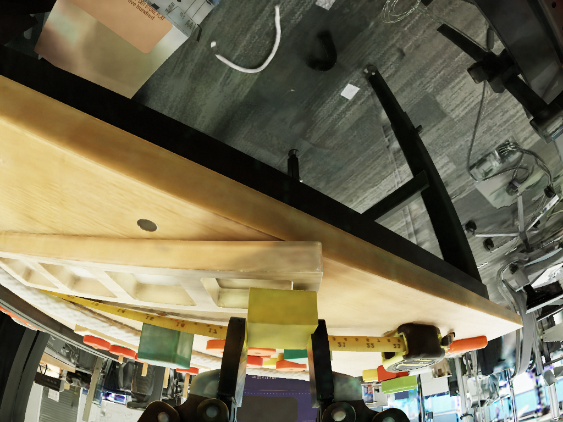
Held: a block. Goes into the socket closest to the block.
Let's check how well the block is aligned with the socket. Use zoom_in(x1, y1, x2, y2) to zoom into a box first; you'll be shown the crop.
zoom_in(60, 122, 360, 422)
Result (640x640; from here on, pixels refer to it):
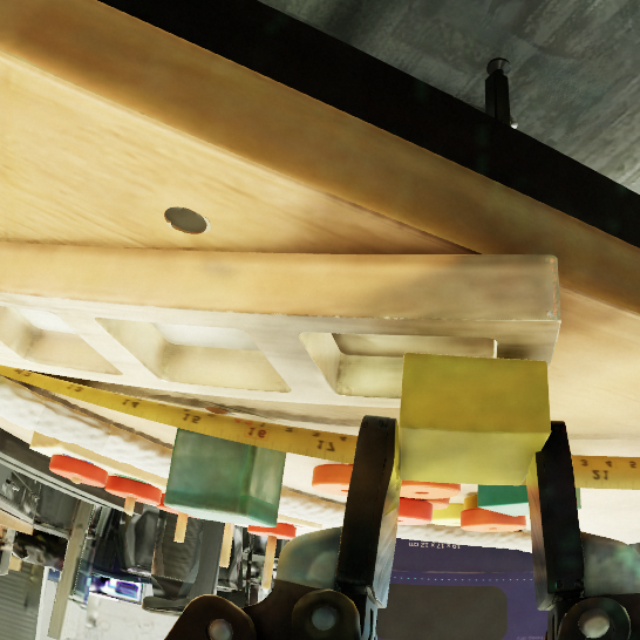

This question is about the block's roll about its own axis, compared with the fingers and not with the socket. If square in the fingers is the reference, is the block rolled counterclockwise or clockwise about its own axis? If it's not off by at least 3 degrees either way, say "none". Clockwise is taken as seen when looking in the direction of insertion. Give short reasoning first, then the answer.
Across its leading end, its midline runs from (402, 387) to (532, 394)
Square in the fingers, that would run from (403, 390) to (533, 392)
So it's rolled about 6° clockwise
=> Clockwise

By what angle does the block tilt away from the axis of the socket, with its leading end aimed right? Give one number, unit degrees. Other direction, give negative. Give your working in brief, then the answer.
Leading end at (468, 392)
10 mm back along its center line: (467, 434)
If it were straight, that would be at (467, 436)
The difference has a component of 0.2 px left
At about 4.82 px/mm, that's 0.2 / 4.82 = 0.0 mm
Its tail end leans asin(0.0 / 10) = 0° that way
=> 0

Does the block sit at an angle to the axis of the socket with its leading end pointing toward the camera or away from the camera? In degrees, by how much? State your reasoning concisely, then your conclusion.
If it were straight, the block would be seen about 70° from end-on
It's seen about 63° from end-on
Its tail end leans 70 - 63 = 7° toward the camera, so its leading end points away from the camera
=> Away, 7 degrees

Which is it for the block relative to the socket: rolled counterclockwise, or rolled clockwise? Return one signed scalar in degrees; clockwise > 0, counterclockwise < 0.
7

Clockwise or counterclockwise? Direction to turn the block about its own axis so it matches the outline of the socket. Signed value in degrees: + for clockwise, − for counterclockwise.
-7

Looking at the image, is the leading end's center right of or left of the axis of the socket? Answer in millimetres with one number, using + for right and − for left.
13.8

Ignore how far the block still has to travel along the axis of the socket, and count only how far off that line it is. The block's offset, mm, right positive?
13.8 mm
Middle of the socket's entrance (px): (405, 370)
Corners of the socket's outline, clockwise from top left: (295, 330), (497, 334), (494, 399), (336, 395)
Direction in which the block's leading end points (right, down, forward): [0.01, -0.70, 0.71]
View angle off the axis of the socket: 69 degrees
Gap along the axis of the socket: 4.6 mm
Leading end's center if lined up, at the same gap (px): (404, 390)
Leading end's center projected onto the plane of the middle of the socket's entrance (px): (468, 372)
